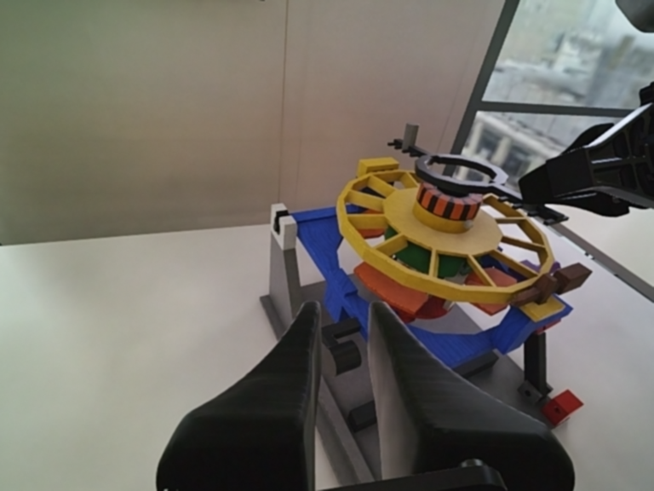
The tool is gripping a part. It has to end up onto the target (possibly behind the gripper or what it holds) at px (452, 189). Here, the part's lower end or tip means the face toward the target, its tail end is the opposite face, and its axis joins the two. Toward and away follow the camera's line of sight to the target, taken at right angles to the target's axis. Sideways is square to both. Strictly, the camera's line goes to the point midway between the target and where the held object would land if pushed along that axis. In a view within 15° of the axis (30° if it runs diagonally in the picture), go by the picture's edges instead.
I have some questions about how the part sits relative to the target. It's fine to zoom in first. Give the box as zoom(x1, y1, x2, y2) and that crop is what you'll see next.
zoom(350, 60, 590, 300)
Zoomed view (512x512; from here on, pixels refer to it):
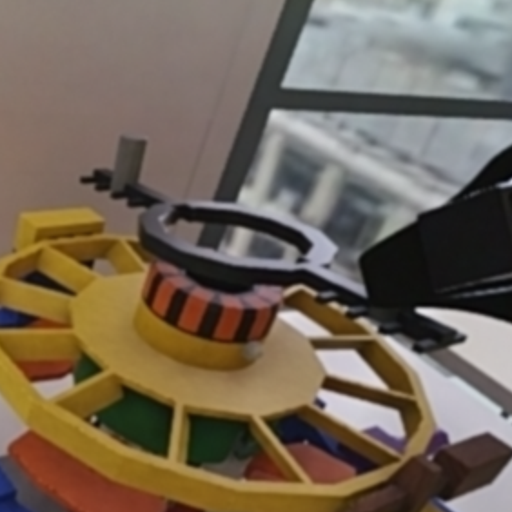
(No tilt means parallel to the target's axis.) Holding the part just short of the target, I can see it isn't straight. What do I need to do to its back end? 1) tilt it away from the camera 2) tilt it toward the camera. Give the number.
2
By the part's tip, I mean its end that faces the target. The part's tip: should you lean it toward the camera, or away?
away
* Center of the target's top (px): (218, 275)
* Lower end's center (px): (230, 247)
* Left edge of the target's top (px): (155, 256)
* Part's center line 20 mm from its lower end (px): (242, 205)
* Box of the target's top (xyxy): [154, 246, 283, 309]
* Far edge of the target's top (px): (227, 252)
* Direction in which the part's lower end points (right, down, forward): [-0.07, 0.84, 0.54]
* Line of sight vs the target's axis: 67°
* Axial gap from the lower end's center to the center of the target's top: 0.015 m
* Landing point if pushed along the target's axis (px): (218, 276)
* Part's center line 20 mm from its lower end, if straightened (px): (246, 207)
